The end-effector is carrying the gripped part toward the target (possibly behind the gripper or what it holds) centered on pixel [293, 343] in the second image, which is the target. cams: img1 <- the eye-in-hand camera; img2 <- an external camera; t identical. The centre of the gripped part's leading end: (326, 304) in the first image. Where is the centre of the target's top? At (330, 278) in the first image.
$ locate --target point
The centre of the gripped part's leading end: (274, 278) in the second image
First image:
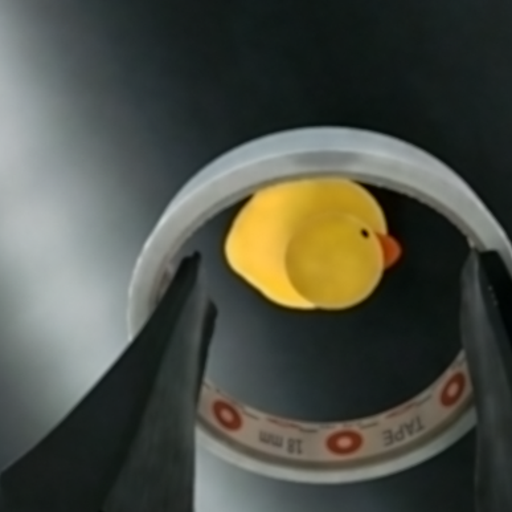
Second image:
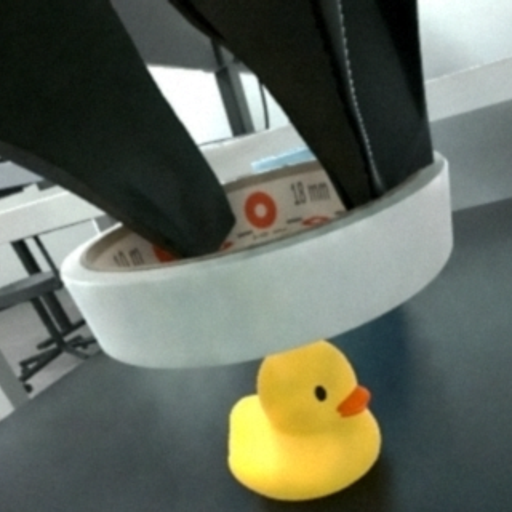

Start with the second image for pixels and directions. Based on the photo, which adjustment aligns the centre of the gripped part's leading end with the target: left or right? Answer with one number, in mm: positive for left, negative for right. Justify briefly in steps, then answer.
Leading end at (274, 278), target at (293, 343)
Gap along the axis ≈ 17.5 mm
Pushed straight on, it lands at (294, 342)
Its miss has a component of 1.7 px right
Scale that way ≈ 3.67 px/mm
Offset = 1.7 / 3.67 = 0.5 mm
Answer: 0.5
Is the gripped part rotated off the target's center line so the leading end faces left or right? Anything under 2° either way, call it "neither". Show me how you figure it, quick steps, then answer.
Leading end at (274, 278)
10 mm back along its center line: (261, 237)
If it were straight, that would be at (261, 237)
The difference has a component of 0.7 px right
At about 4.14 px/mm, that's 0.7 / 4.14 = 0.2 mm
Its tail end leans asin(0.2 / 10) = 1° that way, so its leading end points left
Answer: neither
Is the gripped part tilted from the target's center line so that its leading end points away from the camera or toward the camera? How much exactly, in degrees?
away, 6°
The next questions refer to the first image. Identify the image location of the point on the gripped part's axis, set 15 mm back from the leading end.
(328, 336)
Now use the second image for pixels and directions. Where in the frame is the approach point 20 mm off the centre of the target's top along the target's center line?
(269, 269)
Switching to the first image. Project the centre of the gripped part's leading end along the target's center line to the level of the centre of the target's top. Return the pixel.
(330, 276)
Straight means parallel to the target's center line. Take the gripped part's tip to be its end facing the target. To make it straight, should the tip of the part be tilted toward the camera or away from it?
The tip should be tilted 3° away from the camera.
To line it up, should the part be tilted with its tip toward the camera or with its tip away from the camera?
Tilt it 3° with its tip away from the camera.
